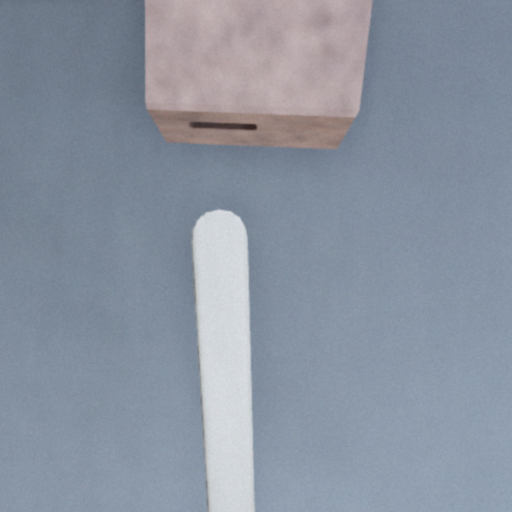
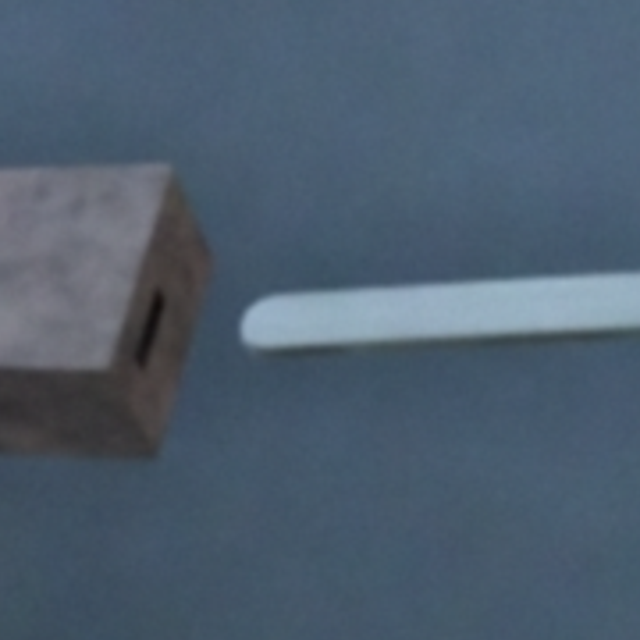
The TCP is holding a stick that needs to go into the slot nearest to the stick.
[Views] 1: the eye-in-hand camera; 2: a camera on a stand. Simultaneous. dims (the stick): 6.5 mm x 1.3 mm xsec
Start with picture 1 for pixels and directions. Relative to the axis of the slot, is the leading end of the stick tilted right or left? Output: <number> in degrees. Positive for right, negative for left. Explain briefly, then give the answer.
Leading end at (217, 210)
30 mm back along its center line: (229, 461)
If it were straight, that would be at (207, 462)
The difference has a component of 21.1 px right
At about 7.44 px/mm, that's 21.1 / 7.44 = 2.8 mm
Its back end leans asin(2.8 / 30) = 5° that way, so its leading end points left
Final answer: -5

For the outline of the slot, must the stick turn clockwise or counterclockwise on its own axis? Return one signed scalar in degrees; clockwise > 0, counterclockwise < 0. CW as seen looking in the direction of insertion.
-11
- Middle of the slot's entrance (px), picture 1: (222, 126)
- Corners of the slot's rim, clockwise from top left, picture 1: (187, 121), (256, 124), (256, 130), (189, 127)
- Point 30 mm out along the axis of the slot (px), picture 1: (211, 401)
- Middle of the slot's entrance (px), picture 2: (150, 329)
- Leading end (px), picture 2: (242, 328)
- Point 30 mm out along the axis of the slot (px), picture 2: (514, 333)
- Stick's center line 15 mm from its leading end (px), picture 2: (428, 316)
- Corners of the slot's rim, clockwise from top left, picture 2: (157, 284), (165, 301), (143, 374), (134, 358)
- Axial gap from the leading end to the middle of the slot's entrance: 8.1 mm
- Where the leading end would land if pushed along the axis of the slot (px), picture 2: (148, 327)
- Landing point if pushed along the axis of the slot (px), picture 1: (221, 124)

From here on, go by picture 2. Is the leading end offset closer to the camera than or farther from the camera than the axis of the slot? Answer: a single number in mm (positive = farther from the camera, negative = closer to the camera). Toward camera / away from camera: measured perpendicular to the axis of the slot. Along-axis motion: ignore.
-0.4

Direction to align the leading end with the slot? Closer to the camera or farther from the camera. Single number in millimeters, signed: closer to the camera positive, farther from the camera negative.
-0.4
